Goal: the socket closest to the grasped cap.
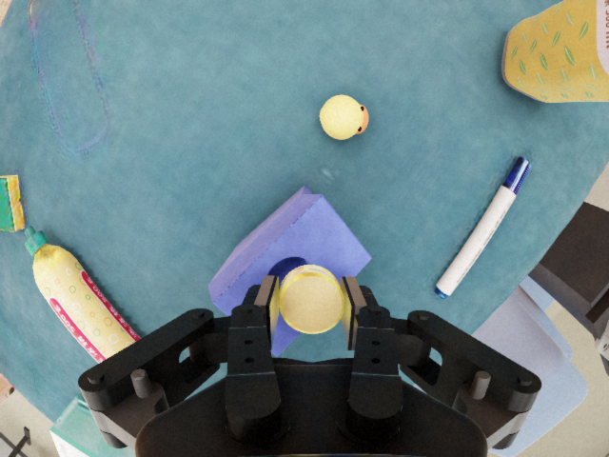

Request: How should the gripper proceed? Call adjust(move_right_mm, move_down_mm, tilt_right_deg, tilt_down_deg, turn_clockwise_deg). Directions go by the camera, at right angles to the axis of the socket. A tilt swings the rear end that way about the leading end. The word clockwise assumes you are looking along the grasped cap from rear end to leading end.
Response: adjust(-2.4, 0.3, 21, 6, 0)
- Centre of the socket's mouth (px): [292, 284]
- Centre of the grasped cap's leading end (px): [310, 294]
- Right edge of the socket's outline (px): [319, 281]
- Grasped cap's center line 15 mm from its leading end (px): [310, 300]
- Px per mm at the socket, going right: 1.6
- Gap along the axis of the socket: 21.4 mm
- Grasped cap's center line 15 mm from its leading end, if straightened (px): [321, 303]
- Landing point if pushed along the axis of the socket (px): [296, 283]
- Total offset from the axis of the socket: 2.4 mm
